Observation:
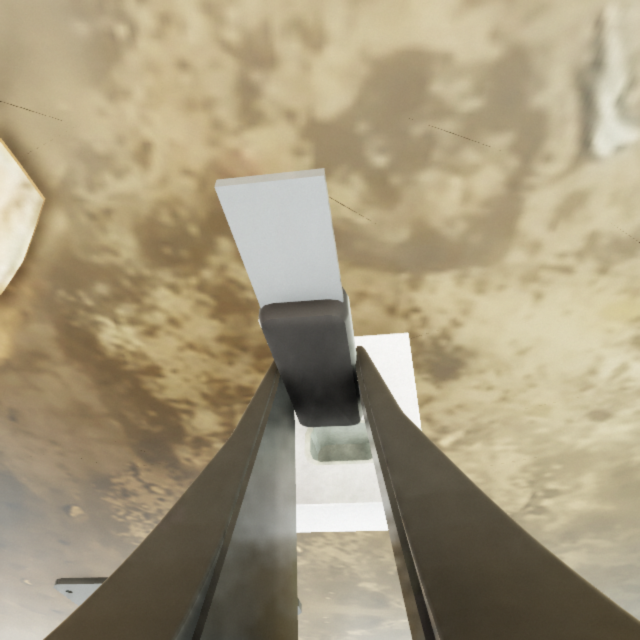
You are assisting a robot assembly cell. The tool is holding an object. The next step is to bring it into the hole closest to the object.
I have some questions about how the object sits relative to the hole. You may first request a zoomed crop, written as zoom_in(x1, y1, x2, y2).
zoom_in(180, 210, 490, 520)
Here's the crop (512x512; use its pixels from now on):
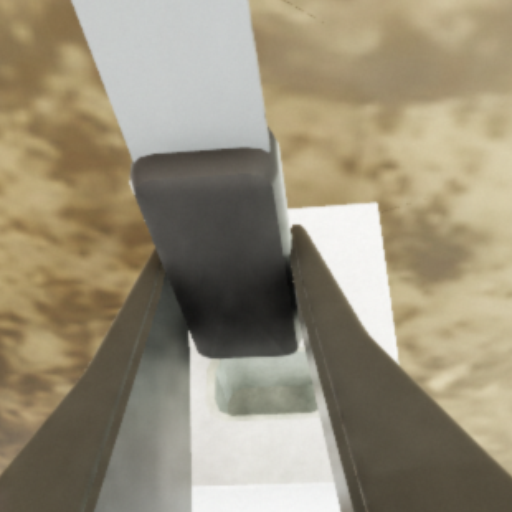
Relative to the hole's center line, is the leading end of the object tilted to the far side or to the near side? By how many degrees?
Far side, 0.3 degrees
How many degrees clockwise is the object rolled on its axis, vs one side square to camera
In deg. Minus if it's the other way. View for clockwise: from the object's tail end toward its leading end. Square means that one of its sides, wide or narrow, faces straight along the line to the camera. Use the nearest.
14.1
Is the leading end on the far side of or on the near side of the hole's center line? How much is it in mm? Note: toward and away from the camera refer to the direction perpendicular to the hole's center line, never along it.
Far side, 8 mm
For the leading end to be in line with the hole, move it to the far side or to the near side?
Near side
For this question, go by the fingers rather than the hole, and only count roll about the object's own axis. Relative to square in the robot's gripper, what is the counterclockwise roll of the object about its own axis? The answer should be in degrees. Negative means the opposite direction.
-6.1
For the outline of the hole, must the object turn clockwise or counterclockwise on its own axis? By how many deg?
Counterclockwise, 0.7 degrees
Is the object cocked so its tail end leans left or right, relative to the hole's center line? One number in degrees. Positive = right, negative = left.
0.2
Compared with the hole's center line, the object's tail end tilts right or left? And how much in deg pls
Right, 0.2 degrees
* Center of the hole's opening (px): [270, 382]
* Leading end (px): [250, 336]
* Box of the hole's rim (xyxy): [214, 351, 328, 416]
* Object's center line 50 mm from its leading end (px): [206, 173]
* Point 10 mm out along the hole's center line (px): [265, 360]
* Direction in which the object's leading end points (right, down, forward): [0.14, 0.61, 0.78]
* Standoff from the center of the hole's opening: 5 mm
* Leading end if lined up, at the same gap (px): [268, 372]
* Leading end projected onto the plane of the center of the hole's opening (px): [253, 347]
